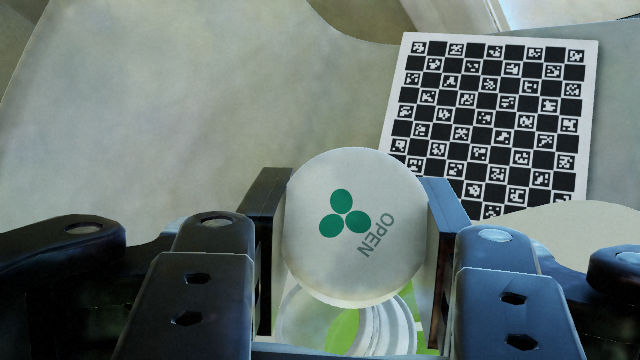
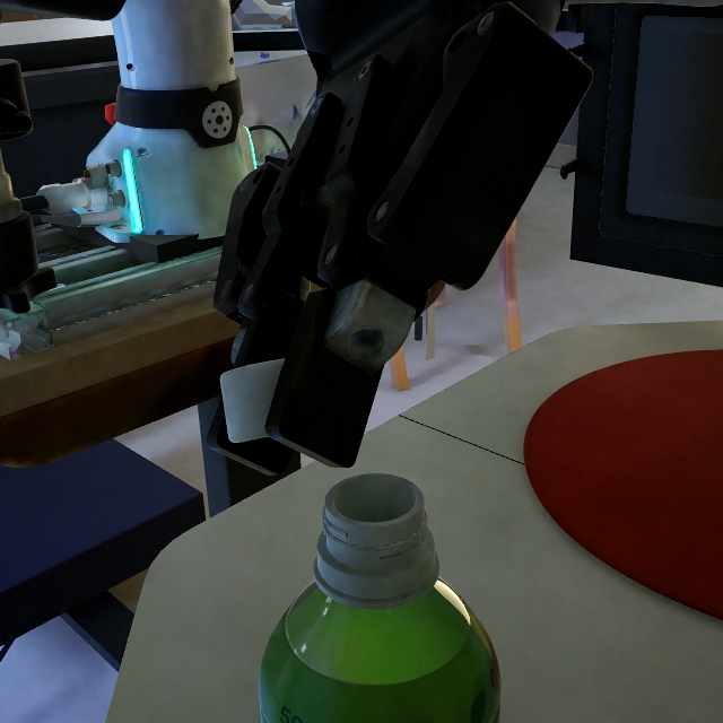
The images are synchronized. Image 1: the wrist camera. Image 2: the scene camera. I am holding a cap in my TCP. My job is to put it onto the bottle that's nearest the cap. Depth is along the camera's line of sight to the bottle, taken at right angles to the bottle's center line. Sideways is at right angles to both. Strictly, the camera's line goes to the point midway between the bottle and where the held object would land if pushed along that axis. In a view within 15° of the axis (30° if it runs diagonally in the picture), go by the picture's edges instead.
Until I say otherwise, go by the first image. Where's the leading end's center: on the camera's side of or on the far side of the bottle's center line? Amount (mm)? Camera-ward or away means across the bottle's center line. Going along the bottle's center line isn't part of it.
6.2 mm to the camera's side
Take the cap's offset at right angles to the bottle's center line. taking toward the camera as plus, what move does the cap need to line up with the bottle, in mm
-6.2 mm
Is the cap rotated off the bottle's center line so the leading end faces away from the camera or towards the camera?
Away
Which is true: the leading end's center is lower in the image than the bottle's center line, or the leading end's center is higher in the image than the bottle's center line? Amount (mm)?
19.8 mm higher
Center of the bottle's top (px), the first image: (318, 322)
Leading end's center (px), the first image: (352, 237)
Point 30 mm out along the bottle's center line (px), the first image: (246, 283)
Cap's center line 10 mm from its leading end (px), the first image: (353, 227)
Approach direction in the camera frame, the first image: [0.48, 0.43, 0.77]
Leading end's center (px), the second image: (290, 433)
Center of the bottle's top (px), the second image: (374, 498)
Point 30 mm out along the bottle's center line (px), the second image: (371, 390)
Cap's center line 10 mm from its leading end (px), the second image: (283, 393)
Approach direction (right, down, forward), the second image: [0.03, 0.91, 0.41]
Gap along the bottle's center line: 16.6 mm
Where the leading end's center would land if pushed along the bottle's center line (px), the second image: (294, 491)
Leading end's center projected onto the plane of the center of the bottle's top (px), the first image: (383, 263)
